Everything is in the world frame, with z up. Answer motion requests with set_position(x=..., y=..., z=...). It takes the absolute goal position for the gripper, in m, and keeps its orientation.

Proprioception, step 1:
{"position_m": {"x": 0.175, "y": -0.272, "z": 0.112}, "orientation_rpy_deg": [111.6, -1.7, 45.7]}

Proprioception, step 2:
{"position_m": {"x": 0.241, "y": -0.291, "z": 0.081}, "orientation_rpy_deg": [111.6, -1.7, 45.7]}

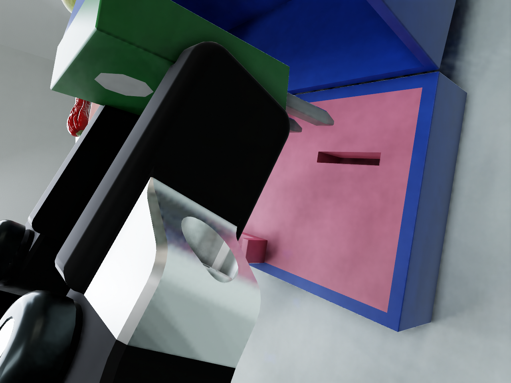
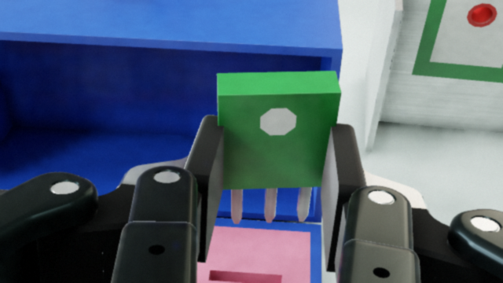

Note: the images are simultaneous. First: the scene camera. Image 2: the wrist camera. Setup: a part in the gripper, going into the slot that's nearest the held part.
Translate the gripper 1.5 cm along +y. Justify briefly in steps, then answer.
Now at {"x": 0.241, "y": -0.291, "z": 0.081}
Move by {"x": 0.000, "y": 0.015, "z": 0.000}
x: 0.241 + 0.000 = 0.241
y: -0.291 + 0.015 = -0.276
z: 0.081 + 0.000 = 0.081
=> set_position(x=0.241, y=-0.276, z=0.081)

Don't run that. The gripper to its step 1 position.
set_position(x=0.175, y=-0.272, z=0.112)
